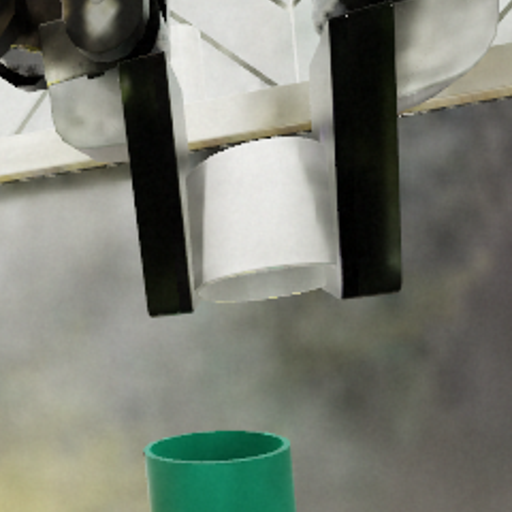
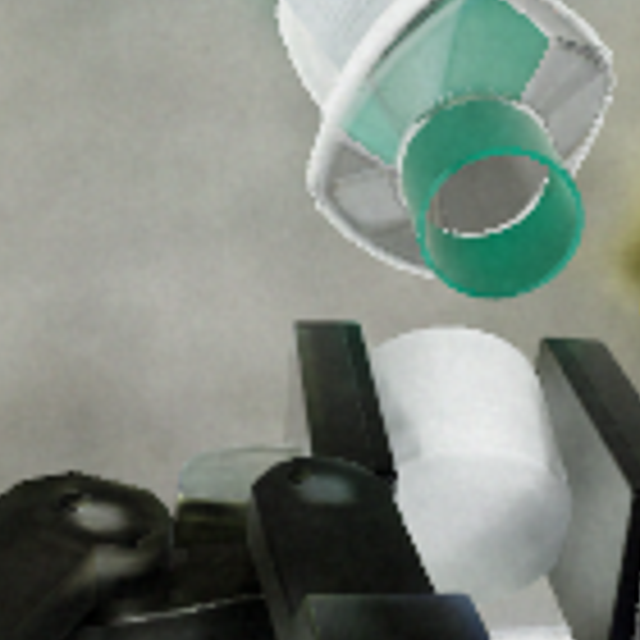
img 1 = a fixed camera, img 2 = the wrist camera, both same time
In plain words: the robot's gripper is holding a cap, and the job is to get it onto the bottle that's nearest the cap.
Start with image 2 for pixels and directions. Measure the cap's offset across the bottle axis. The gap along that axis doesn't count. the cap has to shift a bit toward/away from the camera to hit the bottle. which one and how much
toward, 7.5 mm
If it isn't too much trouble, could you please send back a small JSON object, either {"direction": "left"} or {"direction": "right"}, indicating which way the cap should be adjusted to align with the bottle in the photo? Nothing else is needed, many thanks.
{"direction": "right"}
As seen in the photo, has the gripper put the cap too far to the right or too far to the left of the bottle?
It has put it too far to the left.
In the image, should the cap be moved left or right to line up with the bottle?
Right
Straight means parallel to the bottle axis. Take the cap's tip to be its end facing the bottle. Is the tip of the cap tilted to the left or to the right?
The tip is tilted to the right.
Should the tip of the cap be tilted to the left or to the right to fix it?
The tip should be tilted to the left.
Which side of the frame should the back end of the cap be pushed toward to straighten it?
Right
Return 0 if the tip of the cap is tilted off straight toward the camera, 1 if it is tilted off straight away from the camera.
0
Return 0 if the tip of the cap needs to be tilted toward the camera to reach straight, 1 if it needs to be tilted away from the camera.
1
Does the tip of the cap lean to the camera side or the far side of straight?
It leans to the camera side, by 9.1°.
